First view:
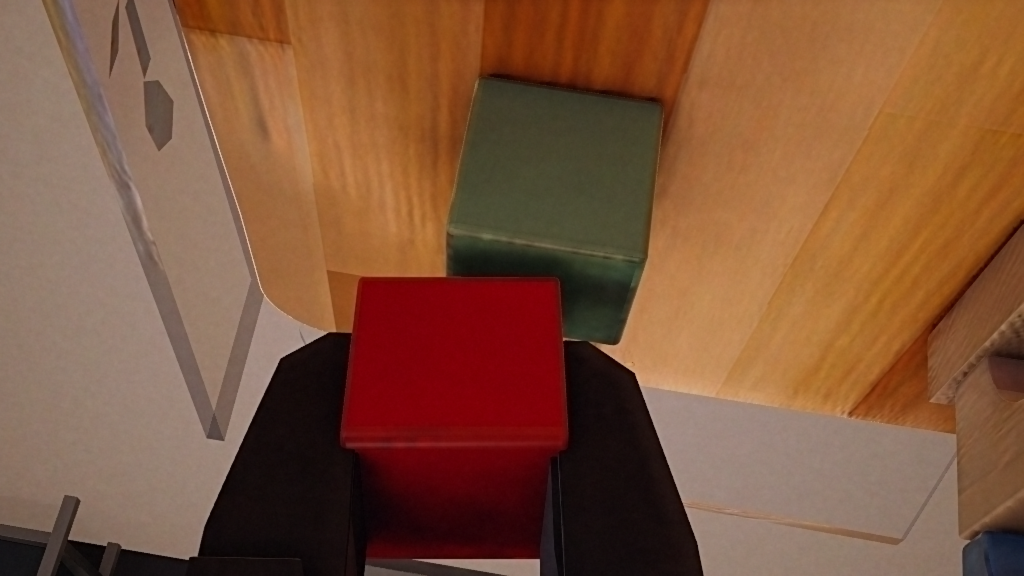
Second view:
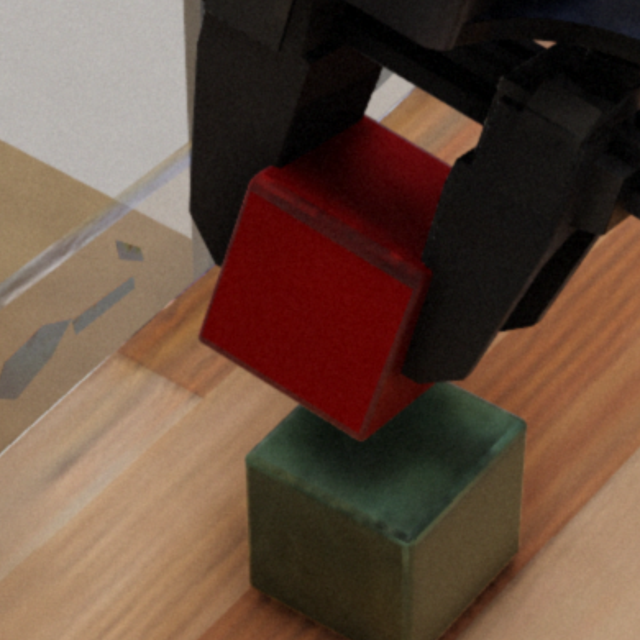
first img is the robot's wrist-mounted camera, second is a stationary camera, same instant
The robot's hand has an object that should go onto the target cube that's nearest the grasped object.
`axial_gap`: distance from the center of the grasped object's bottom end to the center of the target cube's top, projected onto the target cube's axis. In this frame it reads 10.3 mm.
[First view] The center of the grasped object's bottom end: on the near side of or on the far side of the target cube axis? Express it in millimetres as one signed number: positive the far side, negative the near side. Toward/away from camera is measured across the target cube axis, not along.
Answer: 0.0
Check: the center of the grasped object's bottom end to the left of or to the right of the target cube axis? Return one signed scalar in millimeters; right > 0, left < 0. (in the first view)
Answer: -10.4
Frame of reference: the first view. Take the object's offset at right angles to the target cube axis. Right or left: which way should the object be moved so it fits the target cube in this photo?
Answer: right
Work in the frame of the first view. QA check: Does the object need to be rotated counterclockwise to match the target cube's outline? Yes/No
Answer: No
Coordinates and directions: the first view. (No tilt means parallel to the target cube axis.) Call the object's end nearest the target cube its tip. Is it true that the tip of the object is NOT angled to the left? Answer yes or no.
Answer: no
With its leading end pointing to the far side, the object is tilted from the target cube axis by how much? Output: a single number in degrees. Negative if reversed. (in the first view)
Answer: 16
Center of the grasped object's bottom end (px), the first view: (460,341)
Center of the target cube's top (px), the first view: (538,293)
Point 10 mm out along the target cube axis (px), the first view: (528,351)
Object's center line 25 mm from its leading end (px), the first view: (457,481)
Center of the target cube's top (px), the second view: (387,436)
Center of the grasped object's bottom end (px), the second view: (330,354)
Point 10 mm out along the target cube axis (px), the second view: (388,387)
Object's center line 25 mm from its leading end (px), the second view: (381,214)
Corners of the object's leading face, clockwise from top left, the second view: (193,344), (303,266), (462,363), (359,447)
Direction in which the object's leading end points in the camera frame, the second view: [-0.33, 0.76, 0.56]
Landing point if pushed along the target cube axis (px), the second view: (330,404)
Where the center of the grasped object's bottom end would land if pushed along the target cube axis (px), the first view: (471,281)
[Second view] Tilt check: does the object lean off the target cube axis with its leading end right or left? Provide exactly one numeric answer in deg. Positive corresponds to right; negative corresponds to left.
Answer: -16
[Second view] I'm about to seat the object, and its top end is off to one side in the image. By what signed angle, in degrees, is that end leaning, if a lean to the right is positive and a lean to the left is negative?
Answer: 16°
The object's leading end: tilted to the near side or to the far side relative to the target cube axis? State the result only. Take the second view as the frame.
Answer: Near side
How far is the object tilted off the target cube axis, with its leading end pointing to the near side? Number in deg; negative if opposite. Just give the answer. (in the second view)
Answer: 9
